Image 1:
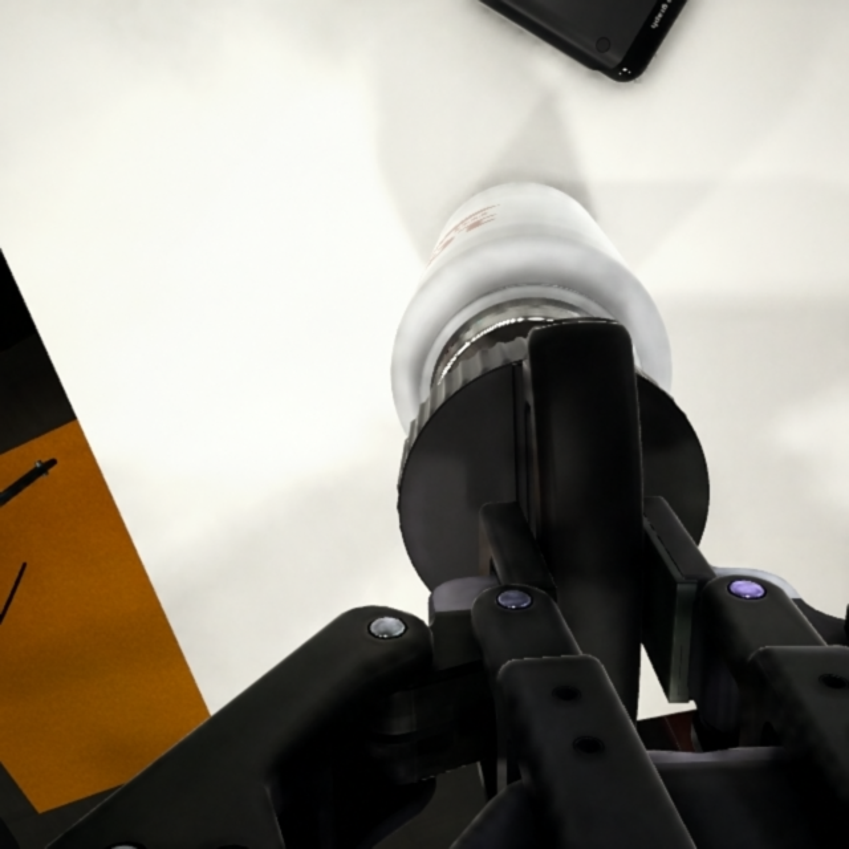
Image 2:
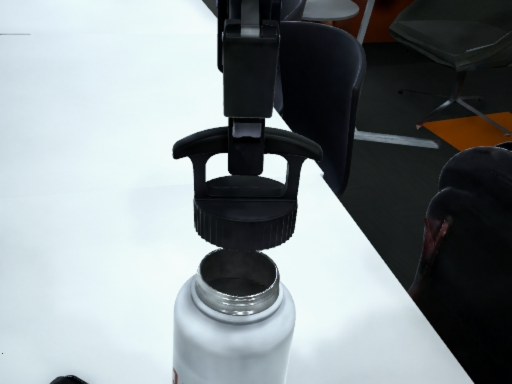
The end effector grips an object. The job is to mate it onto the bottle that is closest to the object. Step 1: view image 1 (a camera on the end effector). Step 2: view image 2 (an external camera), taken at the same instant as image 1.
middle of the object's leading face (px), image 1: [540, 471]
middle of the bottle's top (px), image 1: [533, 415]
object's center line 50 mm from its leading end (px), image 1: [576, 565]
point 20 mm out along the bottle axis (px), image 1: [535, 440]
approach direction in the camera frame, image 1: [0.08, -0.34, 0.94]
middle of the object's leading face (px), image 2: [244, 225]
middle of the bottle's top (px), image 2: [238, 269]
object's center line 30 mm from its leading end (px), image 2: [246, 185]
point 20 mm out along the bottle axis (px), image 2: [240, 247]
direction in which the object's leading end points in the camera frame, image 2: [-0.05, 0.90, 0.44]
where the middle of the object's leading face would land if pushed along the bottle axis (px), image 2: [240, 269]
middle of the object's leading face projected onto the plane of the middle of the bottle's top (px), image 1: [535, 419]
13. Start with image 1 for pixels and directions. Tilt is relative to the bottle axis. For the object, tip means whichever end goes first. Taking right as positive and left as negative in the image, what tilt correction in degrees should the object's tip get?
6°
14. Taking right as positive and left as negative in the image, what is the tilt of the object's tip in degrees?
-6°
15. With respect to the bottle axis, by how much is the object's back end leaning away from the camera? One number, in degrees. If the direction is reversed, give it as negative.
-1
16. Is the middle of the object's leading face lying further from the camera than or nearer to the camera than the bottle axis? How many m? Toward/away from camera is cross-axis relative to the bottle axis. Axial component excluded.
further, 0.001 m
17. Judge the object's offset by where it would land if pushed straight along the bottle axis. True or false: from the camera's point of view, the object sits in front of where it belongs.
False
